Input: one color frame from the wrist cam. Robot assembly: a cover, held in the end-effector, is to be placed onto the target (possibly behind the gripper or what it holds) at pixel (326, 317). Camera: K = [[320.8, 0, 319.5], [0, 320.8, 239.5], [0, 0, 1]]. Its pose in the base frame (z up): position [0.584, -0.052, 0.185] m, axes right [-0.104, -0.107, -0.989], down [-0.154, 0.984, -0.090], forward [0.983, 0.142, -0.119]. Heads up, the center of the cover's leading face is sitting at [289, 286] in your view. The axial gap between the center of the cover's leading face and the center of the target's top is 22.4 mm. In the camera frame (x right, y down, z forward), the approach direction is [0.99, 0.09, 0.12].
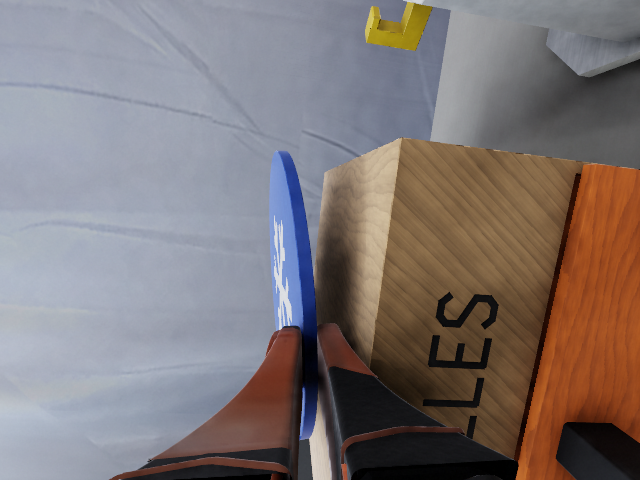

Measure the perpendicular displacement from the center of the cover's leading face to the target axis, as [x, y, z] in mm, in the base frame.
[-2.8, 15.7, 0.0]

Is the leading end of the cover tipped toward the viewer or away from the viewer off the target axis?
Away

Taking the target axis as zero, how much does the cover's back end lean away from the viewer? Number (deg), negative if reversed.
-4

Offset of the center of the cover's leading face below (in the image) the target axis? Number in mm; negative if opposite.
-15.7

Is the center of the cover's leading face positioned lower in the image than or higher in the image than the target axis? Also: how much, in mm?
15.7 mm higher

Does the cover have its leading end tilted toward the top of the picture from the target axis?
Yes

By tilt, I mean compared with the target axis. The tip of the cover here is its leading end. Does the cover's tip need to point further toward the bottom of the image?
Yes

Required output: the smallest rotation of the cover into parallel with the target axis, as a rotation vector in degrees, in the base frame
[8, 7, 0]

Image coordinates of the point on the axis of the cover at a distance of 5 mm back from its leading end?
[280, 287]

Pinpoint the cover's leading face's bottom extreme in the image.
[300, 427]

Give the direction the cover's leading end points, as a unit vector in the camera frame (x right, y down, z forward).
[0.97, -0.06, 0.22]

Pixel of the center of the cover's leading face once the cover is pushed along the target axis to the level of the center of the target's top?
[328, 289]

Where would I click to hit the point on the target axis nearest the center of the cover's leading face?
[287, 314]
